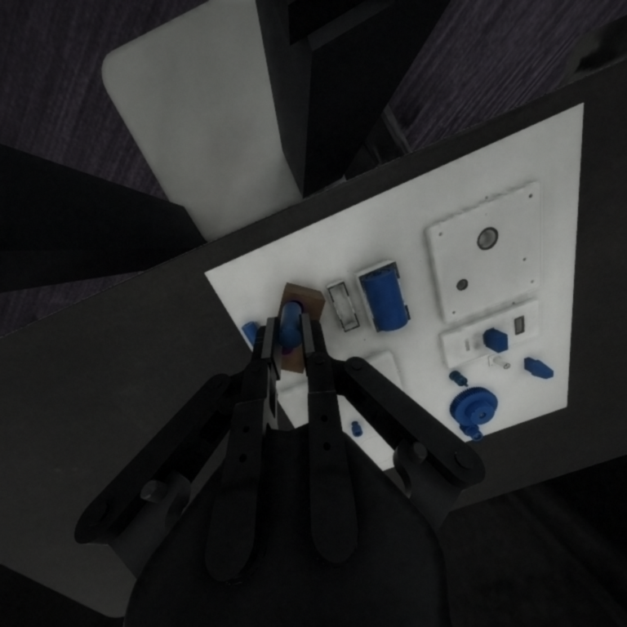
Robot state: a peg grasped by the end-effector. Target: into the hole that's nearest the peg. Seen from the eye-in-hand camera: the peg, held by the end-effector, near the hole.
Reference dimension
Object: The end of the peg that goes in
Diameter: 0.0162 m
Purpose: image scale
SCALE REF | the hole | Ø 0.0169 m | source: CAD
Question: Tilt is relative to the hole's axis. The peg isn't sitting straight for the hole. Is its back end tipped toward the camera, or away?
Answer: Away
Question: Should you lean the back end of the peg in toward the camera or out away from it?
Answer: toward
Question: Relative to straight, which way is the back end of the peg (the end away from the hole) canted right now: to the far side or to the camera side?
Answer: Far side
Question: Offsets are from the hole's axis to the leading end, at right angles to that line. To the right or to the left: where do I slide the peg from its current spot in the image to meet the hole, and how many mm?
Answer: To the right, 2 mm
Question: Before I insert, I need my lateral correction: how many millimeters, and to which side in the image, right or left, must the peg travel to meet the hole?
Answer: 2 mm, right
